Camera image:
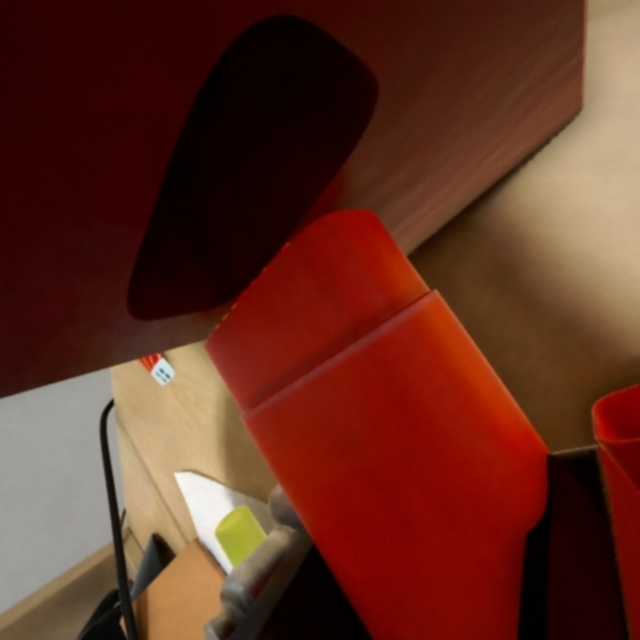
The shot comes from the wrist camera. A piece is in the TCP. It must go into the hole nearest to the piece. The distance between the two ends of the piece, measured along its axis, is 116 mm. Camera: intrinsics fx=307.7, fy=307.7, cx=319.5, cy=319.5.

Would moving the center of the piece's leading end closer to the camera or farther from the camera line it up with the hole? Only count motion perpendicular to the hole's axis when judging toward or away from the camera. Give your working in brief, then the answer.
Leading end at (278, 290), hole at (236, 227)
Gap along the axis ≈ 4.0 mm
Pushed straight in, it lands at (267, 272)
Its miss has a component of 52.4 px farther from the camera
Scale that way ≈ 3.16 px/mm
Offset = 52.4 / 3.16 = 16.6 mm
Answer: Closer
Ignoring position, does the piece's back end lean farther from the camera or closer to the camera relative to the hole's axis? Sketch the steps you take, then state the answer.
Leading end at (278, 290)
50 mm back along its center line: (446, 552)
If it were straight, that would be at (446, 574)
The difference has a component of 16.7 px farther from the camera
At about 4.5 px/mm, that's 16.7 / 4.5 = 3.7 mm
Its back end leans asin(3.7 / 50) = 4° that way, so its leading end points closer to the camera
Answer: Farther
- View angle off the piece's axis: 75 degrees
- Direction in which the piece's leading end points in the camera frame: [-0.54, -0.83, 0.12]
